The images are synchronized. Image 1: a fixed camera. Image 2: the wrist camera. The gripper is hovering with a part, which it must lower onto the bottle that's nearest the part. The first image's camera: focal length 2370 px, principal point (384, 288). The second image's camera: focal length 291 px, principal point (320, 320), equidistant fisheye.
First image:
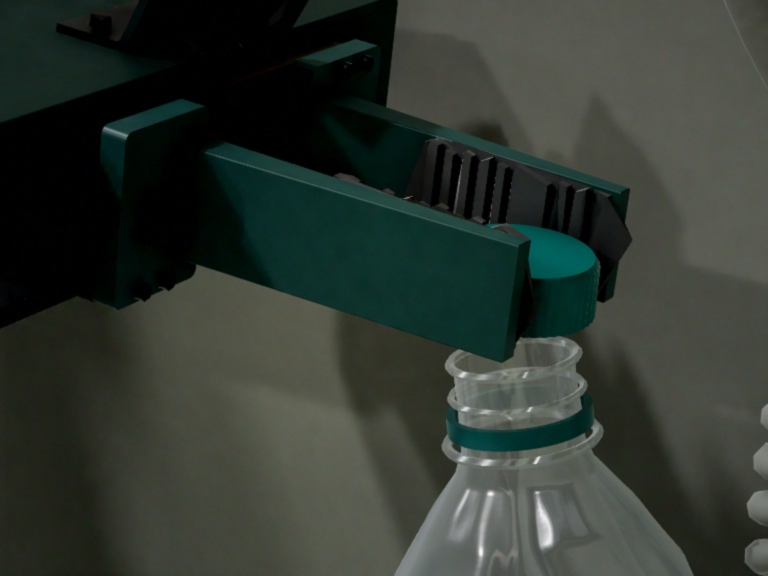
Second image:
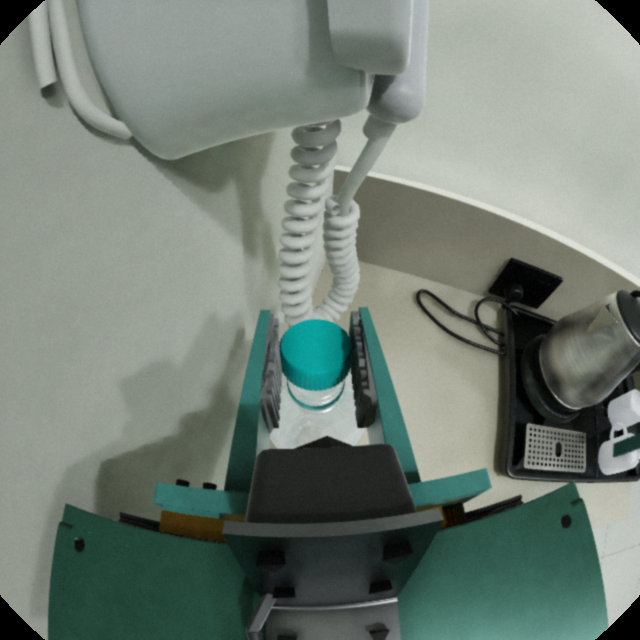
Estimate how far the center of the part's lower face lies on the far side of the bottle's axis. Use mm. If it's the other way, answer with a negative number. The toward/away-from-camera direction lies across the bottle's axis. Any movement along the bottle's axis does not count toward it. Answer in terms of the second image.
+2

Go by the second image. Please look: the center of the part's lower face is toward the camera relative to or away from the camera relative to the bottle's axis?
away

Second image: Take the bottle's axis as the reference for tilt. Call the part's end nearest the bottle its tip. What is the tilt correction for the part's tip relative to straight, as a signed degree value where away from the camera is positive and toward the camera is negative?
+14°

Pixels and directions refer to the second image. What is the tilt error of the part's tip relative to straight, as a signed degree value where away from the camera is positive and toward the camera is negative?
-14°
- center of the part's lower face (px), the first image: (515, 306)
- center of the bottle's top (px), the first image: (512, 354)
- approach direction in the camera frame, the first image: [0.12, 0.96, 0.26]
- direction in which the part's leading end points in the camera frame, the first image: [-0.09, 0.92, 0.38]
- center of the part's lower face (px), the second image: (315, 361)
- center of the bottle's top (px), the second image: (316, 372)
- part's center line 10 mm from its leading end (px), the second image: (315, 346)
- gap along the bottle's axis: 10 mm
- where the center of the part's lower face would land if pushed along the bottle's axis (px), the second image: (315, 369)
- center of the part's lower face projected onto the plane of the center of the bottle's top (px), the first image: (520, 354)
